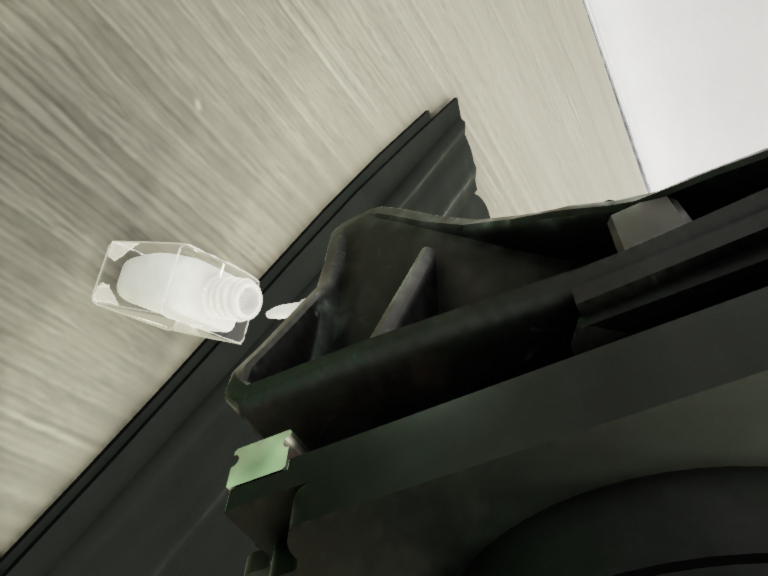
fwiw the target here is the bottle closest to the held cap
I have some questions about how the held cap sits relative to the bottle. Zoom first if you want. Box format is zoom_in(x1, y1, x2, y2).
zoom_in(200, 250, 300, 350)
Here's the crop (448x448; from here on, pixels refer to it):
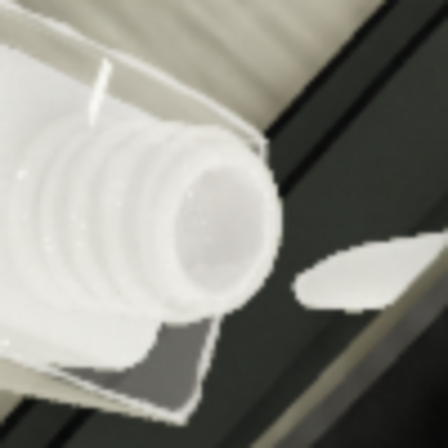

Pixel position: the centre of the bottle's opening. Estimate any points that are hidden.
[222, 228]

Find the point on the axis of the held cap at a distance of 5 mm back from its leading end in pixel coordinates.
[373, 276]

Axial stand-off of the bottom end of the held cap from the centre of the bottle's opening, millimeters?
4 mm

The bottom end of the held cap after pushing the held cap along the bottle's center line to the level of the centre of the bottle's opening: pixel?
[254, 282]

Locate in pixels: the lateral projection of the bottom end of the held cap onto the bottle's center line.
[276, 235]

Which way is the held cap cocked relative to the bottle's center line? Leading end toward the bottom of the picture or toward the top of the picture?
Down

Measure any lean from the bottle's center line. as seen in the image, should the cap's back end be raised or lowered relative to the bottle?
it should be lowered.

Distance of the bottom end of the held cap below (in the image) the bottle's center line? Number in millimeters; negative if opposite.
+3

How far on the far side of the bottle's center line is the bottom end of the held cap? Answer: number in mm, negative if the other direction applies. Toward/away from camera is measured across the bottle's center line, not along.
+3

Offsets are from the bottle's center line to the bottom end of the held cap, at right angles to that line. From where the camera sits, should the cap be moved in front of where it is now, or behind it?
in front

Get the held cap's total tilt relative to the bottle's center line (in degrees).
15°
